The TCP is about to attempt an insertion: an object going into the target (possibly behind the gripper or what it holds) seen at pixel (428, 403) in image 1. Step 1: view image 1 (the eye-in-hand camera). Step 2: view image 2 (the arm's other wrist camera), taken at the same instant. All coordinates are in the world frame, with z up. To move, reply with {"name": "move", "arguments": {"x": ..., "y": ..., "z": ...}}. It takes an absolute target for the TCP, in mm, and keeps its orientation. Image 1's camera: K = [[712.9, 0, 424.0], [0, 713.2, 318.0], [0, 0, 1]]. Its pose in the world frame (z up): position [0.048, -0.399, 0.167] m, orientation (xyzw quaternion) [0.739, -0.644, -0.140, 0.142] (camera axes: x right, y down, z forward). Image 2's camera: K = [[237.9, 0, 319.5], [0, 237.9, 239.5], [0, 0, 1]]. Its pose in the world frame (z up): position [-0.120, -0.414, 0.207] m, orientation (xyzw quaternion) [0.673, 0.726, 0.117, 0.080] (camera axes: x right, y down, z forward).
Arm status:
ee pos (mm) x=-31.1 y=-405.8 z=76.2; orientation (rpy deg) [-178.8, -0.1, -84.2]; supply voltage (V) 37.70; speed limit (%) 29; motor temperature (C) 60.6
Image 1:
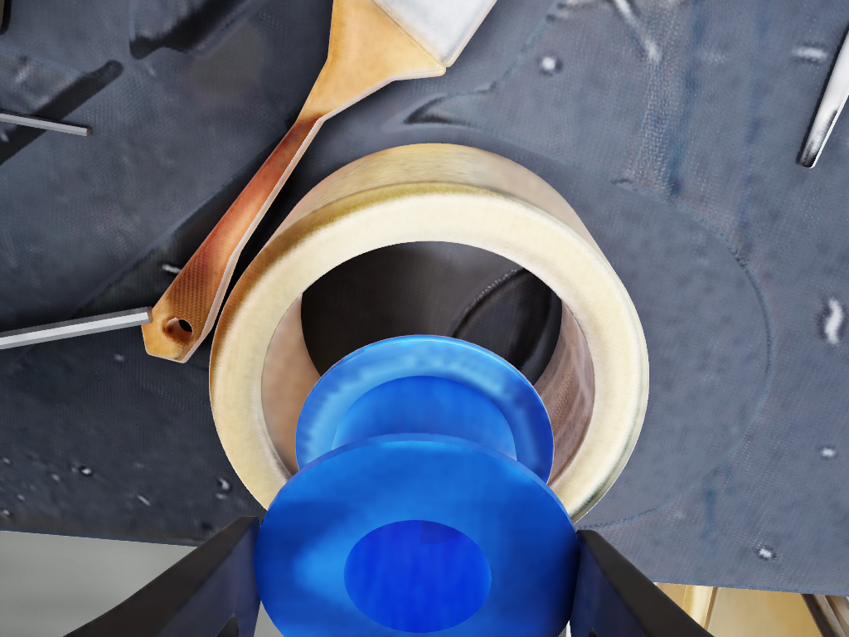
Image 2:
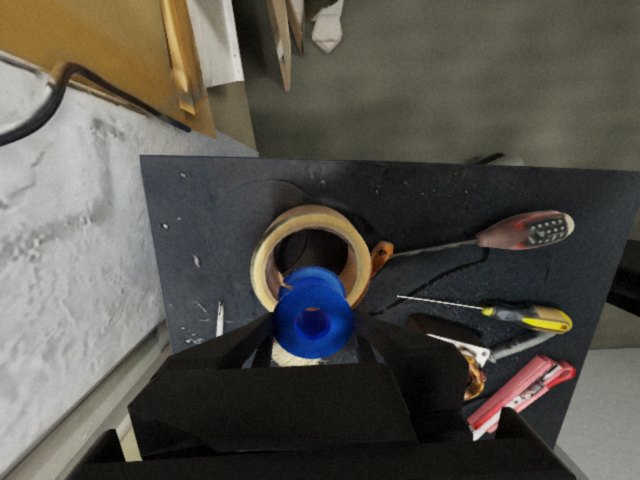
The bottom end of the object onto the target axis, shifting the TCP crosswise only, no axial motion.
{"name": "move", "arguments": {"x": -37.2, "y": -406.8, "z": 76.2}}
